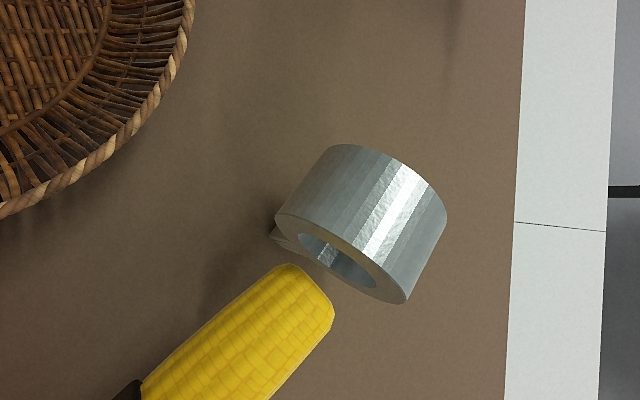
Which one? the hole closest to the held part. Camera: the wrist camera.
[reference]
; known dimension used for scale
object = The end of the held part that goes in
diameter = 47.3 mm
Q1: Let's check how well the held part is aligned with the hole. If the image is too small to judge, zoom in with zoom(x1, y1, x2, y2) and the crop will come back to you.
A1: zoom(170, 100, 470, 400)
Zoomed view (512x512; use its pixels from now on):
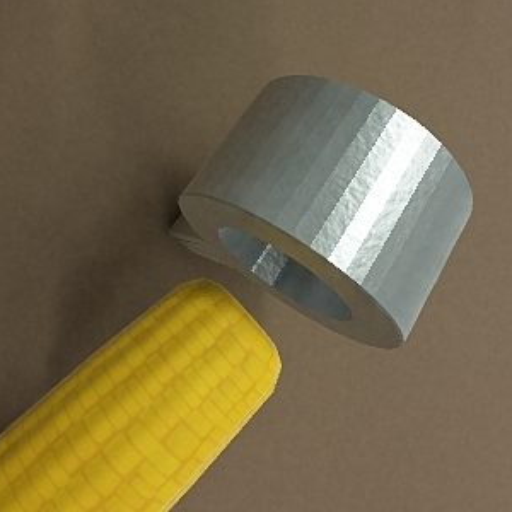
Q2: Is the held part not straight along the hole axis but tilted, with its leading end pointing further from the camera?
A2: No
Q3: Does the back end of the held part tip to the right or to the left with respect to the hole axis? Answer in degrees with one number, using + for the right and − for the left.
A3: -13
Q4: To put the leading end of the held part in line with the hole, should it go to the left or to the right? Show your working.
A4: Leading end at [247, 314], hole at [282, 275]
Gap along the axis ≈ 16.4 mm
Pushed straight in, it lands at [274, 273]
Its miss has a component of 7.4 px to the left
Scale that way ≈ 3.02 px/mm
Offset = 7.4 / 3.02 = 2.5 mm
So: Right
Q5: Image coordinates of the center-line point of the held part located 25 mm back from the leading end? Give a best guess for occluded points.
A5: [190, 370]
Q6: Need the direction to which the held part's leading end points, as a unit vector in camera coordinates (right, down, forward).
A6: [0.73, -0.63, 0.25]
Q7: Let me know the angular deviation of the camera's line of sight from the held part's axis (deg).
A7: 86
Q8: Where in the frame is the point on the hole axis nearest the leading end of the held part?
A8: [255, 317]
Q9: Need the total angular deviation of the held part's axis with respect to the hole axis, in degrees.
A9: 14
